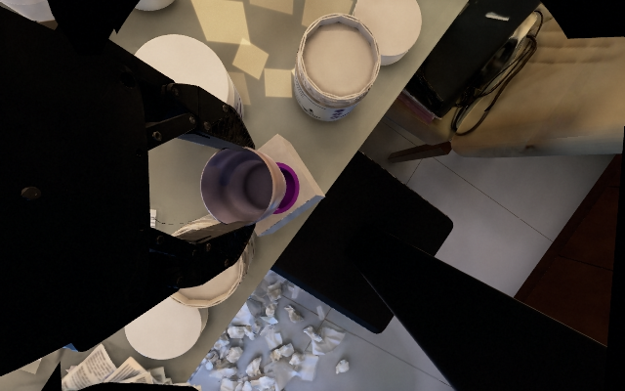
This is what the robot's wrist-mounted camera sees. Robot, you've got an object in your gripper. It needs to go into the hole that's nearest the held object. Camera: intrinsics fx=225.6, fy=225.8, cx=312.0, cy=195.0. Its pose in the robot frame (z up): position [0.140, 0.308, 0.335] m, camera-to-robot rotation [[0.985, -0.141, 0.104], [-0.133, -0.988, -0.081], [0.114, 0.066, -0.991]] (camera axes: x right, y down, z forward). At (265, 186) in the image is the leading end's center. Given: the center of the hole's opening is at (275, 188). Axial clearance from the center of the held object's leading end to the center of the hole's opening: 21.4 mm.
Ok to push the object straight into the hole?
Not yet. Swing the object's back end 5° toward the top of the picture and 7° away from the viewer, pivoting on its leading end. Then guide it straight in.
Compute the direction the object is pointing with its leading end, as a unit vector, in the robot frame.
[0.31, -0.06, -0.95]
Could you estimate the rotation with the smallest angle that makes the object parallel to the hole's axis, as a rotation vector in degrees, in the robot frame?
[-6, -5, -2]
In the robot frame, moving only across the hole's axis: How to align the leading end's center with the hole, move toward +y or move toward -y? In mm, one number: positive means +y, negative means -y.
0
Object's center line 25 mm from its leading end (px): (254, 186)
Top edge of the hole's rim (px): (279, 166)
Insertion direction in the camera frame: [0.30, 0.05, 0.95]
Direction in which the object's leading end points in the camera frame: [0.20, -0.05, 0.98]
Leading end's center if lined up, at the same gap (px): (265, 186)
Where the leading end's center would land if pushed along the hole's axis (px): (274, 188)
